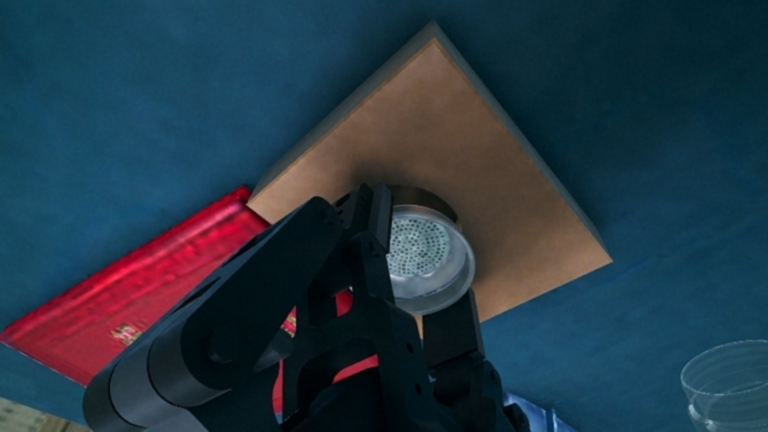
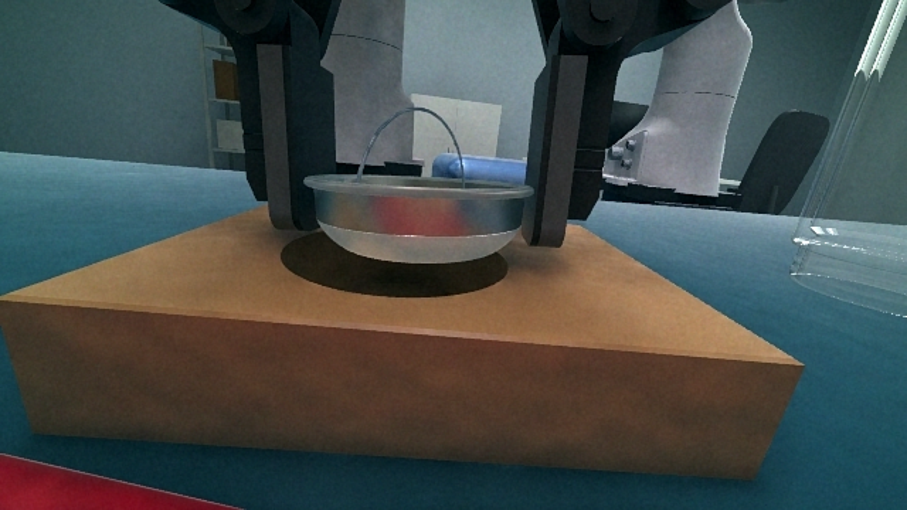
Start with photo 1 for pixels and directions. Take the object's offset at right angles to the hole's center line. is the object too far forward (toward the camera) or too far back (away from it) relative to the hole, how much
too far back, 2.4 mm
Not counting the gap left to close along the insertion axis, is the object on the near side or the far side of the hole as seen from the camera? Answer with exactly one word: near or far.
far
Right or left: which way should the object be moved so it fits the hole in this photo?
left
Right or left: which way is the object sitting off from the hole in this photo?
right
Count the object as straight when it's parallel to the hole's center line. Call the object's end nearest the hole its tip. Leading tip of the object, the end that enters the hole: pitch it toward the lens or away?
Toward the lens
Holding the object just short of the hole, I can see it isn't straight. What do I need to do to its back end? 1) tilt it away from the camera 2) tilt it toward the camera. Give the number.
1
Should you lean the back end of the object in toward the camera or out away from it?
away
